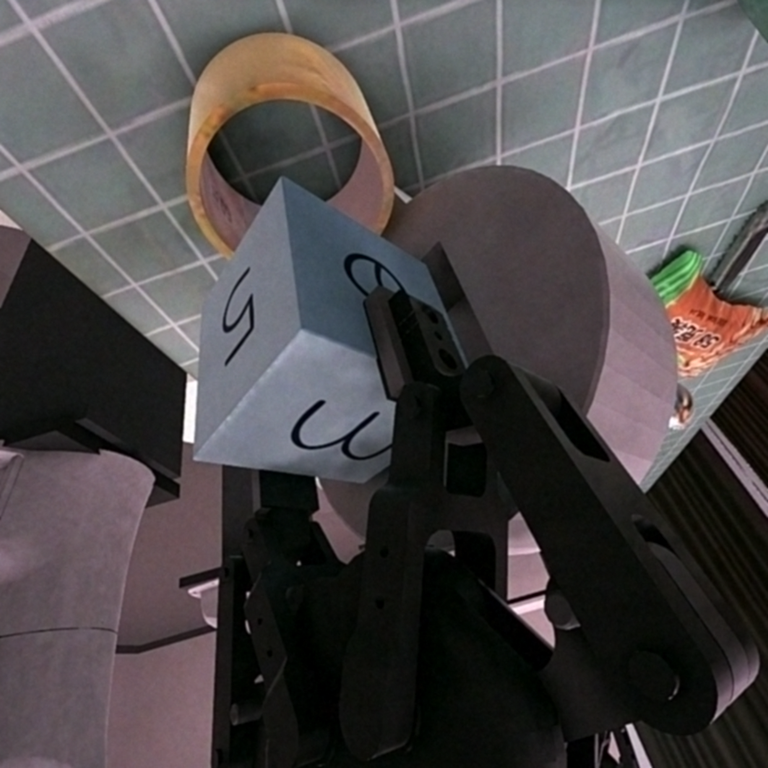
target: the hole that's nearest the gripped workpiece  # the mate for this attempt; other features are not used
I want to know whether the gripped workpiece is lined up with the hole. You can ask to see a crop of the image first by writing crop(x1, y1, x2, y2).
crop(140, 160, 570, 590)
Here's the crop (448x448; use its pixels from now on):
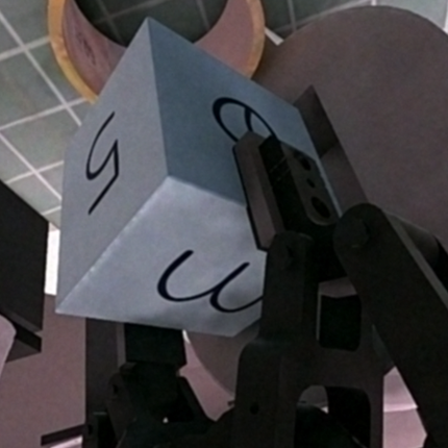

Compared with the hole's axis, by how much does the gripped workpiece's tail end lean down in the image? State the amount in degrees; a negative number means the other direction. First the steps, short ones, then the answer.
Leading end at [266, 221]
50 mm back along its center line: [155, 180]
If it were straight, that would be at [154, 183]
The difference has a component of 2.4 px up in the image
At about 3.04 px/mm, that's 2.4 / 3.04 = 0.8 mm
Its tail end leans asin(0.8 / 50) = 1° that way, so its leading end points down in the image
Answer: -1

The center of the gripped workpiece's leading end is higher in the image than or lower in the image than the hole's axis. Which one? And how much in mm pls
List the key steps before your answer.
Leading end at [266, 221], hole at [280, 198]
Gap along the axis ≈ 2.7 mm
Pushed straight in, it lands at [271, 223]
Its miss has a component of 26.0 px down in the image
Scale that way ≈ 2.49 px/mm
Offset = 26.0 / 2.49 = 10.4 mm
Answer: lower, 10.4 mm

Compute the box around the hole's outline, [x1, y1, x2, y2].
[217, 83, 377, 317]

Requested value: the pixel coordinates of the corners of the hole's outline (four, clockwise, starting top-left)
[311, 83], [377, 221], [247, 317], [217, 184]

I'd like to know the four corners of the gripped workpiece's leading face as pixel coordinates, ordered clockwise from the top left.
[298, 108], [358, 249], [232, 337], [206, 203]

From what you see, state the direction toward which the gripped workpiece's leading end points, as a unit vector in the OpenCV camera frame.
[0.75, 0.25, 0.62]
